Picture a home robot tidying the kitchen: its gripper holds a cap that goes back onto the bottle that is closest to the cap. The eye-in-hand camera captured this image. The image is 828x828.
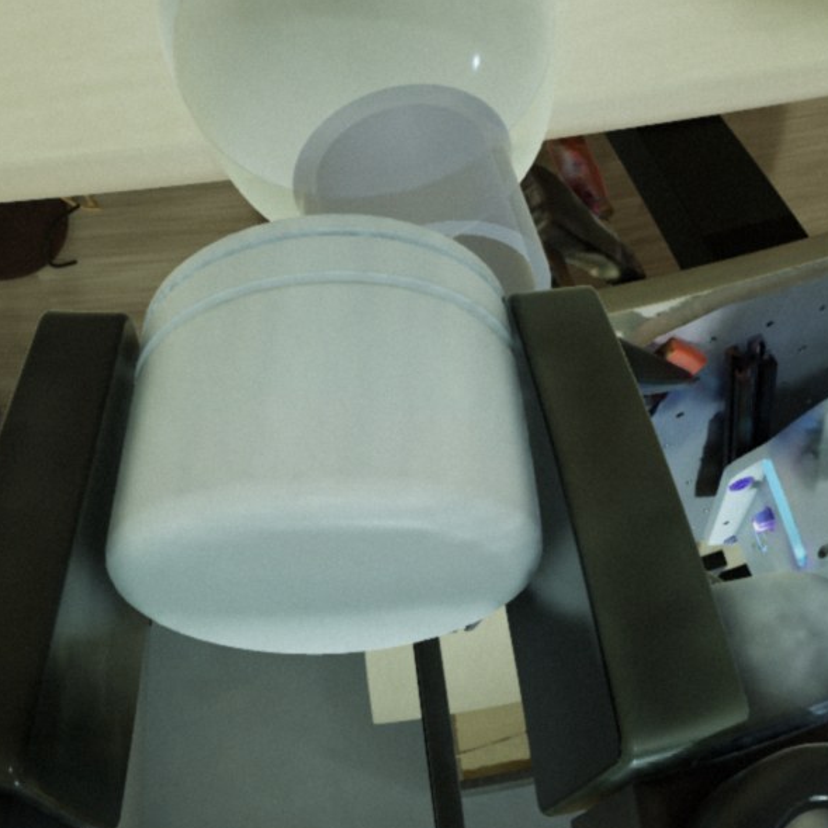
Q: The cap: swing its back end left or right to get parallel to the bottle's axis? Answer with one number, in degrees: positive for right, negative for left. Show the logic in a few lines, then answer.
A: Leading end at x=326, y=345
20 mm back along its center line: x=332, y=557
If it were straight, that would be at x=347, y=561
The difference has a component of 13.0 px left
At about 14.32 px/mm, that's 13.0 / 14.32 = 0.9 mm
Its back end leans asin(0.9 / 20) = 3° that way, so its leading end points right
=> 3
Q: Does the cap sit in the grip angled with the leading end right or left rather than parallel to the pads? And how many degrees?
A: 0°
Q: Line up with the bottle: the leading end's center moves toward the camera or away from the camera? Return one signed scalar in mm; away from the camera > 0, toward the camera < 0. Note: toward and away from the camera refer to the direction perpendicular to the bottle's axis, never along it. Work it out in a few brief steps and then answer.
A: Leading end at x=326, y=345, bottle at x=433, y=310
Gap along the axis ≈ 8.4 mm
Pushed straight on, it lands at x=319, y=275
Its miss has a component of 55.0 px toward the camera
Scale that way ≈ 6.58 px/mm
Offset = 55.0 / 6.58 = 8.4 mm
=> 8.4
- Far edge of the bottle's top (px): x=439, y=378
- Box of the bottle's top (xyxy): [310, 222, 551, 380]
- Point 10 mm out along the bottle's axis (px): x=451, y=391
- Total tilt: 4°
